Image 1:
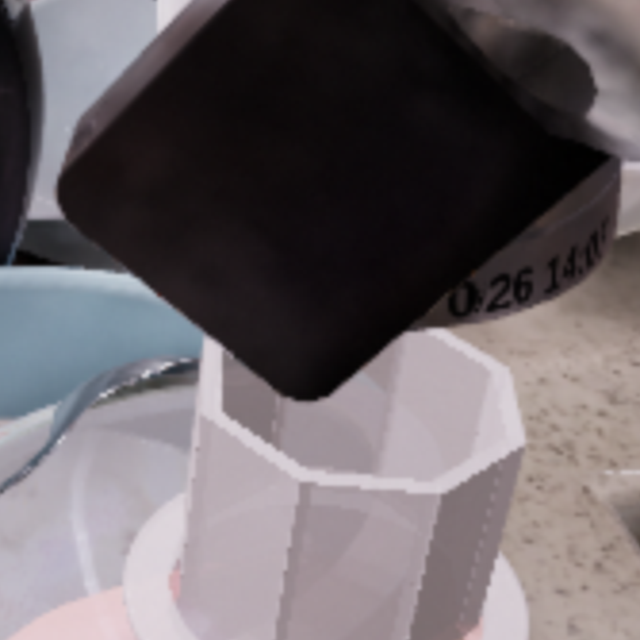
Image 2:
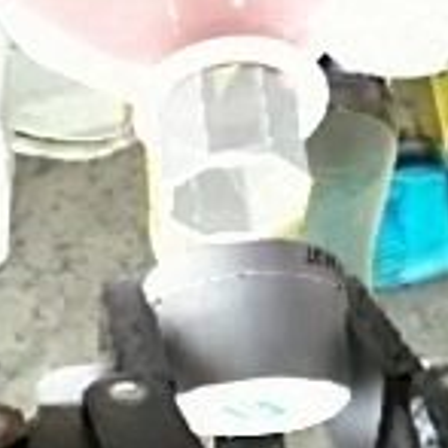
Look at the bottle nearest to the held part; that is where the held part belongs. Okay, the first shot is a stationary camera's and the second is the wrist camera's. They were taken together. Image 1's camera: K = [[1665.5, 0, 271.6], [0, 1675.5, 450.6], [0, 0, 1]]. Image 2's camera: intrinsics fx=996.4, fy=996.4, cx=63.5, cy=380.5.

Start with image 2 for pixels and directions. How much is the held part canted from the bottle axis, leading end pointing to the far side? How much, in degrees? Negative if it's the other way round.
-8.3
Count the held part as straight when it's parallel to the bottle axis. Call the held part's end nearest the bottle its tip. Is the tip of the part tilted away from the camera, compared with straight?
No
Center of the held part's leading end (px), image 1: (389, 212)
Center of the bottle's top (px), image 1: (361, 389)
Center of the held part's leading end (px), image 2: (242, 279)
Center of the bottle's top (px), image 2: (232, 200)
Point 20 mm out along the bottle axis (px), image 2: (244, 305)
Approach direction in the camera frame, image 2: [-0.02, -0.90, 0.43]
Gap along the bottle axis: 15.0 mm
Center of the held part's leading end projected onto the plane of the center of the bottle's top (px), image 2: (233, 202)
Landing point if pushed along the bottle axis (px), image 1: (356, 389)
